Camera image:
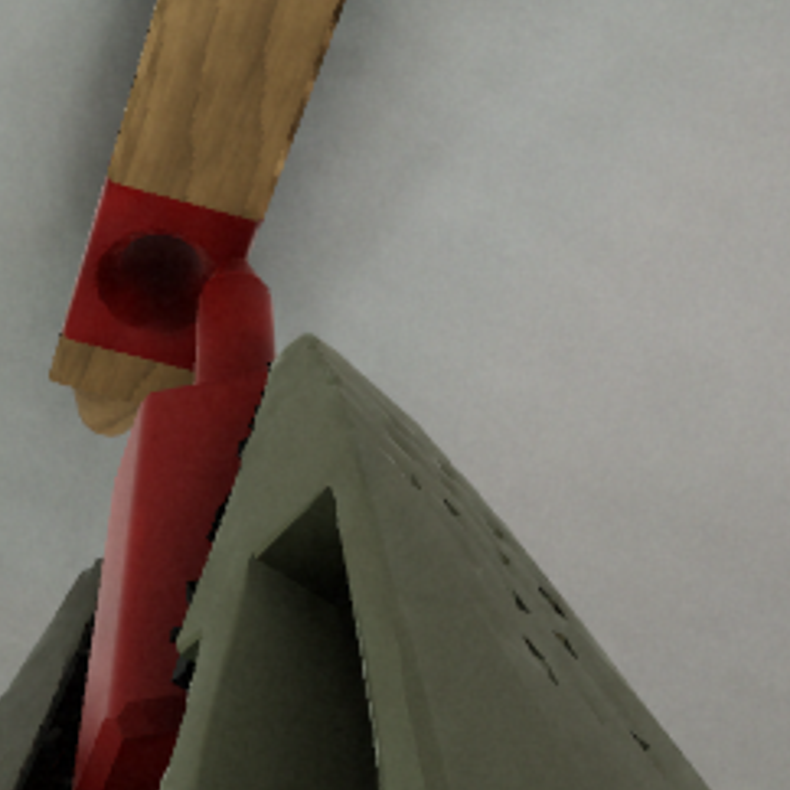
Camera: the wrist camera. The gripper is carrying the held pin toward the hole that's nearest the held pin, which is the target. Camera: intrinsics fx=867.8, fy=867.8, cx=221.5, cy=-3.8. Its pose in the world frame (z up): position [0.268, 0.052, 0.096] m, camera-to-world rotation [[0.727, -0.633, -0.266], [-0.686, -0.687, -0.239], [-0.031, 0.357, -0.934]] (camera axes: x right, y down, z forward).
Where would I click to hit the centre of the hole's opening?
(158, 281)

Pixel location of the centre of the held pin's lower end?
(234, 268)

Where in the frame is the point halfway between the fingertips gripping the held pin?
(242, 507)

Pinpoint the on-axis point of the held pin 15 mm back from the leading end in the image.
(236, 384)

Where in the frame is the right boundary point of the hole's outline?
(215, 287)

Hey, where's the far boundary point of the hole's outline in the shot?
(155, 327)

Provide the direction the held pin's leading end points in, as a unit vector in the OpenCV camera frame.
[0.00, -0.35, 0.94]

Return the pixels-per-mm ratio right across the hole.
9.9

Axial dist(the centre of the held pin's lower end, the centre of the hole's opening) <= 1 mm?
yes

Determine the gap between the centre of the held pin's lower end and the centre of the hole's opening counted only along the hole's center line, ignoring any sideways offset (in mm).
0.5

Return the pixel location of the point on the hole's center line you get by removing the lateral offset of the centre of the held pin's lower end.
(158, 285)

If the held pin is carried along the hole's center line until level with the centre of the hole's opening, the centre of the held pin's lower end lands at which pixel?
(234, 265)

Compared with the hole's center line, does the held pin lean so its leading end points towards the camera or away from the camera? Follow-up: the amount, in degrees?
0°

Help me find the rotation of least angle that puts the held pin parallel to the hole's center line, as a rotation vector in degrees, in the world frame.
[-1, -1, 0]

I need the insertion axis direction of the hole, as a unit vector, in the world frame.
[0.00, 0.00, -1.00]

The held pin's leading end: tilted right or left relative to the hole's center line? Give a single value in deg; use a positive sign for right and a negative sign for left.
-2

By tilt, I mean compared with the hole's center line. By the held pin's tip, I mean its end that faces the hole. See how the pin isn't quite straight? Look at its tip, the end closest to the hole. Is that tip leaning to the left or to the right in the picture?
Left

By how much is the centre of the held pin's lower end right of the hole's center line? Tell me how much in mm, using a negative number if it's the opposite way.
7.5

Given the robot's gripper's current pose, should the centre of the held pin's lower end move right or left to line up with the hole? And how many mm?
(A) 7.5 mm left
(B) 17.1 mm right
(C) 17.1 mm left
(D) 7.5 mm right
A

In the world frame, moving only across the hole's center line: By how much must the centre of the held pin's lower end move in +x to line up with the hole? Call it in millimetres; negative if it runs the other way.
-7.1

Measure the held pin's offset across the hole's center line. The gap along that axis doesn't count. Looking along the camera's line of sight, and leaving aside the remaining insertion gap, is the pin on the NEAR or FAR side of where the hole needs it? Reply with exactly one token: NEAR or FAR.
NEAR

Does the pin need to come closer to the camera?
No.
